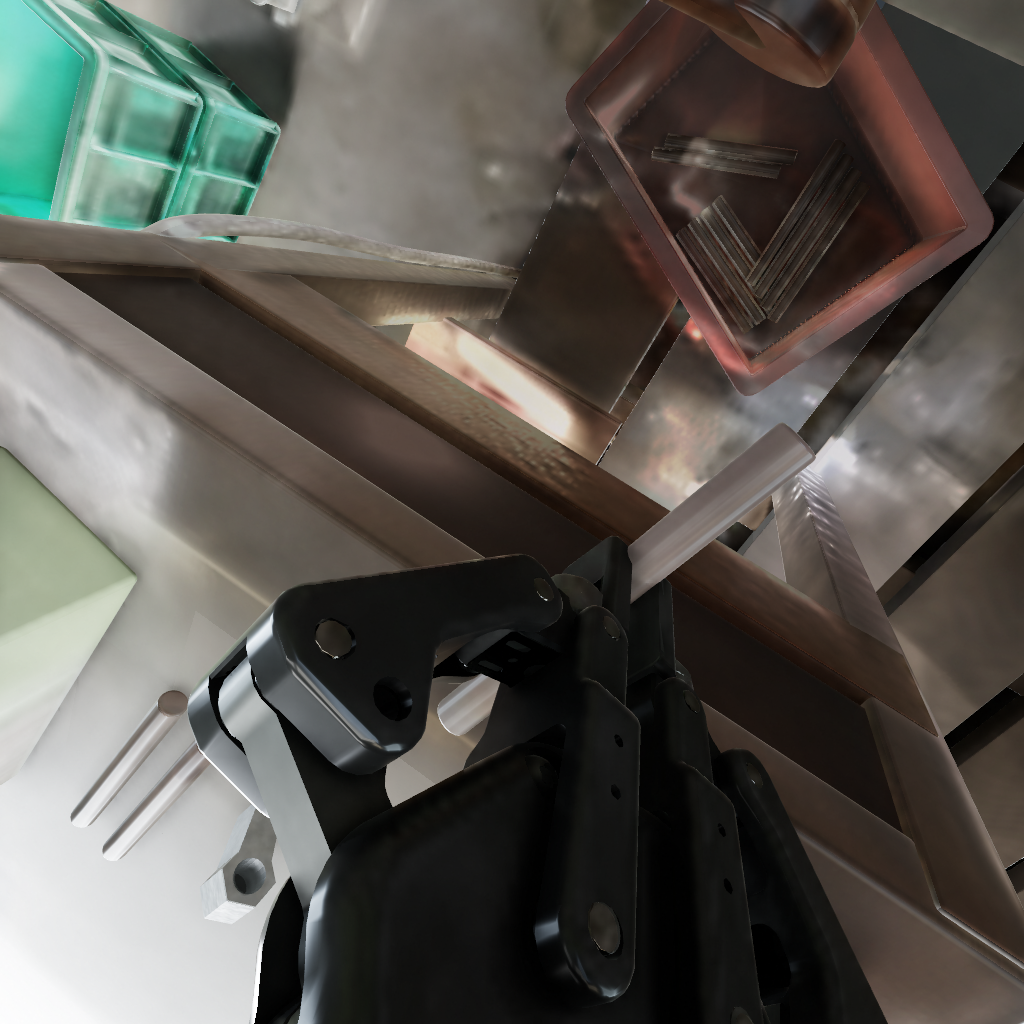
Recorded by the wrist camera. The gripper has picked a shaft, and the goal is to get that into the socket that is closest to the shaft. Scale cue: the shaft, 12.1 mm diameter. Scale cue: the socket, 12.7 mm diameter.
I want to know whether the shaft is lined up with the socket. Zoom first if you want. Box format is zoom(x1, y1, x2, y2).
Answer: zoom(220, 630, 570, 980)
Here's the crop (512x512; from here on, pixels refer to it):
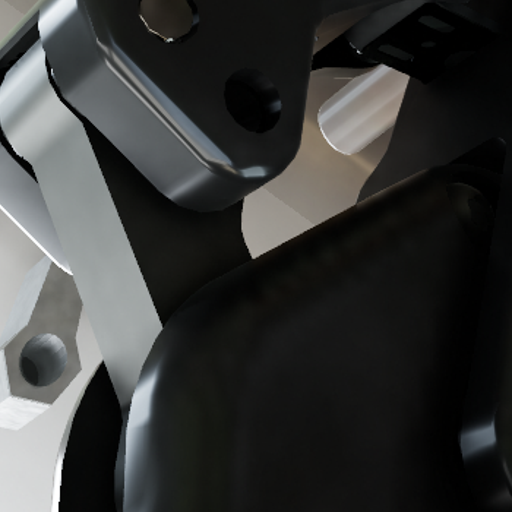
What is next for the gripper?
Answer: Tilt the shaft's rear end 5 degrees left and 7 degrees toward the bottom of the picture, pivoting on its leading end. Move the shaft 5 mm left and 6 mm toward the bottom of the picture. Then slide it straight in.
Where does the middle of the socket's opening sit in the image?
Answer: (43, 359)
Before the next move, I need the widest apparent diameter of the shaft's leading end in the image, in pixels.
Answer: 59 px
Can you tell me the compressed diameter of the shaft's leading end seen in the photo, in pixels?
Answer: 35 px
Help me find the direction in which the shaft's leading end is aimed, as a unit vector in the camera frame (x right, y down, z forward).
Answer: [-0.70, 0.64, 0.32]
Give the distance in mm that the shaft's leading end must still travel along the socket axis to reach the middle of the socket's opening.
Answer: 126 mm
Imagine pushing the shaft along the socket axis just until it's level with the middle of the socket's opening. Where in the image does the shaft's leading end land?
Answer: (68, 340)
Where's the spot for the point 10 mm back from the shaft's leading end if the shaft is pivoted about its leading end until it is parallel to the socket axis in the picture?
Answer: (367, 106)
